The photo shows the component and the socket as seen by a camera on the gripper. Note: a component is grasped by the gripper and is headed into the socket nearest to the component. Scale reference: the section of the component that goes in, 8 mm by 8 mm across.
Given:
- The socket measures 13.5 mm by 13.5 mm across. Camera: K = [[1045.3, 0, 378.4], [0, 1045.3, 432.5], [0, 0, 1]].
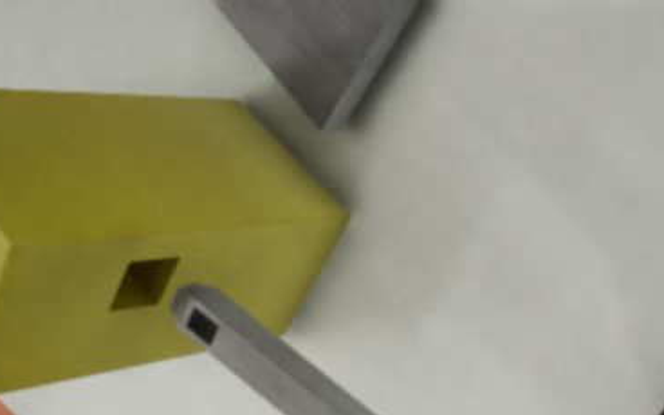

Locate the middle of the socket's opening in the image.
[144, 284]

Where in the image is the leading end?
[181, 294]

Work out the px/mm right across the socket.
4.8

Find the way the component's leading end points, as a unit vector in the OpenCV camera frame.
[-0.76, -0.61, 0.24]

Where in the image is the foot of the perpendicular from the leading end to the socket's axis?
[180, 325]

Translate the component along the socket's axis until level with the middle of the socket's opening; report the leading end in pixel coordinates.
[144, 252]

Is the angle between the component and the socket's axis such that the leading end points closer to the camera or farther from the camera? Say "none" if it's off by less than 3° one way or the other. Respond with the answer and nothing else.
closer

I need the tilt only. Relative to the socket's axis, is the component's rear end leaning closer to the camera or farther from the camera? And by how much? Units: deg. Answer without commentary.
farther, 4°

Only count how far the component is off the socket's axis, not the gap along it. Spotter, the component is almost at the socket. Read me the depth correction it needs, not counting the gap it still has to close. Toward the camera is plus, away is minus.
-9 mm

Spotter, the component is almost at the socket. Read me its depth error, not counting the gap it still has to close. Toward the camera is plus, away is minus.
+9 mm

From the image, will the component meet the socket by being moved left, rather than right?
Yes

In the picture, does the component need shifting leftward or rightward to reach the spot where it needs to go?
It needs shifting leftward.
